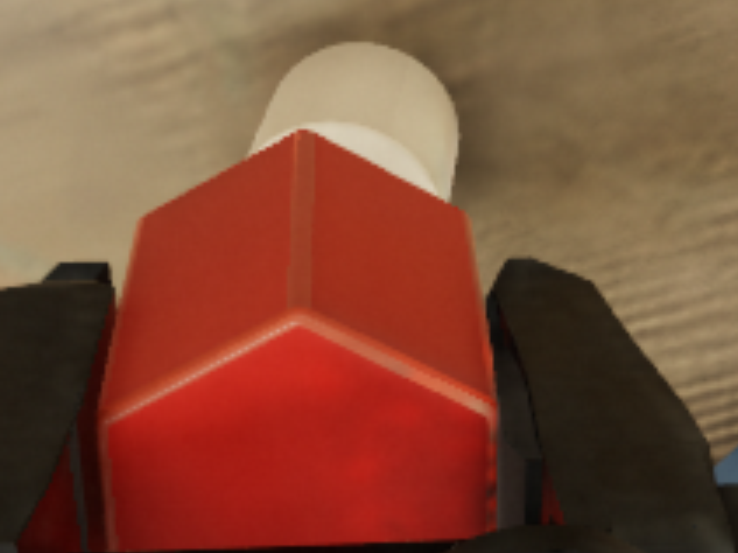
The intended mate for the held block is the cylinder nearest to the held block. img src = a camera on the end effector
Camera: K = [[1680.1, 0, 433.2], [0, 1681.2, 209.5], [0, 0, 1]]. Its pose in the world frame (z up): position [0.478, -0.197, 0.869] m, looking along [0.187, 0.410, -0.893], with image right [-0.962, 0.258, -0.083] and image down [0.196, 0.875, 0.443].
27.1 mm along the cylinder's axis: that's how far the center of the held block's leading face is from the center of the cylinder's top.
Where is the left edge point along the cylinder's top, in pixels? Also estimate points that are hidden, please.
(231, 189)
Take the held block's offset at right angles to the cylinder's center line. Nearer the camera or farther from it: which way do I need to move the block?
Farther from it.
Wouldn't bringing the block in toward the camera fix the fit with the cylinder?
No
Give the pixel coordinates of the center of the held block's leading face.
(307, 296)
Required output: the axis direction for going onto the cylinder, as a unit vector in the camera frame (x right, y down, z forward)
[0.08, -0.44, 0.89]
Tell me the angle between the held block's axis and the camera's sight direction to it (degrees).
31
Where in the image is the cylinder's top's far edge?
(309, 310)
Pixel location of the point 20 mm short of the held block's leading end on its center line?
(305, 393)
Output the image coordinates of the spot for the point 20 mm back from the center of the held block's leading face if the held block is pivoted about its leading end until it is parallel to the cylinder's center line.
(279, 387)
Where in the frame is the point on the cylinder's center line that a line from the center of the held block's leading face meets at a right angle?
(305, 324)
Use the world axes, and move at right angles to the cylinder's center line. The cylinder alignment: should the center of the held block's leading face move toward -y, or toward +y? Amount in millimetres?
4 mm +y
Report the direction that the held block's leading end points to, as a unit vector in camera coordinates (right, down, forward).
[-0.06, -0.47, 0.88]
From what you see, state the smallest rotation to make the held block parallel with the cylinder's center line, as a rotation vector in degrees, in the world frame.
[4, 7, 0]
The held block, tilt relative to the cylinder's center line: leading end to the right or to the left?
Left
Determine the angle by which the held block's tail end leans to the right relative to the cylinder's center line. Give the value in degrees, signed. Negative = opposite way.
8
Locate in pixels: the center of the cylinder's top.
(336, 221)
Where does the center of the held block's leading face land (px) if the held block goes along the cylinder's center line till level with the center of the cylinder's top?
(338, 195)
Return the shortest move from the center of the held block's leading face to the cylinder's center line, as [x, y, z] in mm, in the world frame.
[1.4, 3.6, 0.0]
